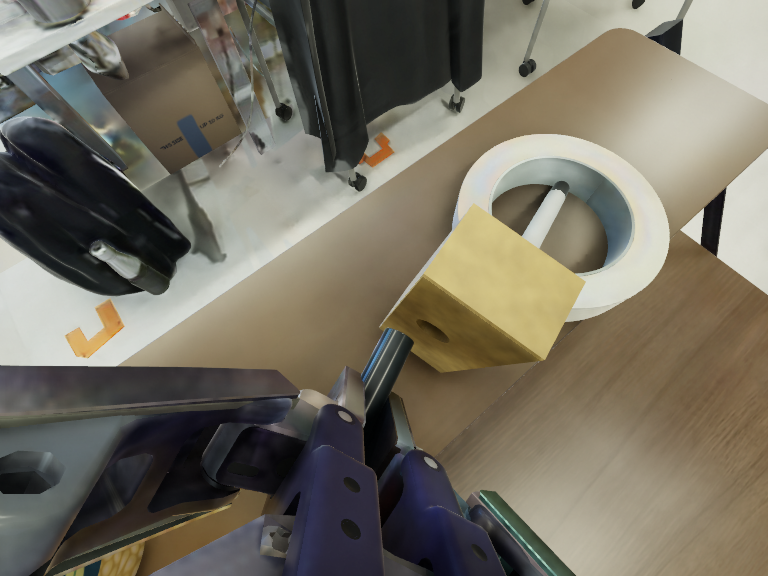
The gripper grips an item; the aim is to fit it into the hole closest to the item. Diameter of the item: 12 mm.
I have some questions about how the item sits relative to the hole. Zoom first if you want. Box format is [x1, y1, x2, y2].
[320, 240, 520, 440]
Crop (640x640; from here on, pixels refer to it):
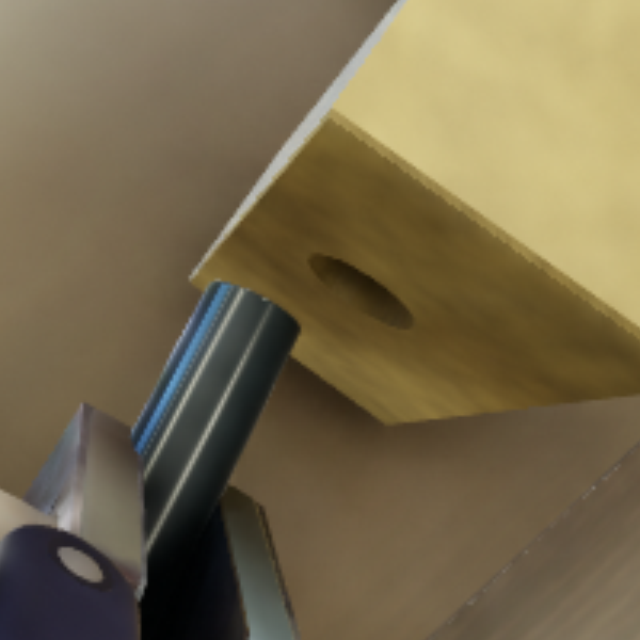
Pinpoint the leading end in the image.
(255, 306)
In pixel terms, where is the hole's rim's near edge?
(372, 278)
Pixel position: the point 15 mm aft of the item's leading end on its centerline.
(196, 423)
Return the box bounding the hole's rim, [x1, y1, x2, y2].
[307, 253, 415, 329]
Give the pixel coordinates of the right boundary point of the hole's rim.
(413, 327)
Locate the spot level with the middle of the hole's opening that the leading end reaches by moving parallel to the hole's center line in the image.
(301, 238)
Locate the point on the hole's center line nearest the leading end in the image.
(316, 359)
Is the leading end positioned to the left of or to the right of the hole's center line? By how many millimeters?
9.3 mm left
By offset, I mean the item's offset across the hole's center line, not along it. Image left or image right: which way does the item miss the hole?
Image left
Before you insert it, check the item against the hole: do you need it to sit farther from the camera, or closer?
Farther
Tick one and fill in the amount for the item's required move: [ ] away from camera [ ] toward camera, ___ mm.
Away from camera, 5.0 mm
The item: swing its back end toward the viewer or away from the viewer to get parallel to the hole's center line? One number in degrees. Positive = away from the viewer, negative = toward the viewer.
+1.7
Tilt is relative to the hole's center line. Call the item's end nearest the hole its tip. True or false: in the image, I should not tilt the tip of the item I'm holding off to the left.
True
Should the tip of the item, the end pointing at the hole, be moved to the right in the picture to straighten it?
Yes
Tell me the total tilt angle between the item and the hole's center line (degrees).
7.9
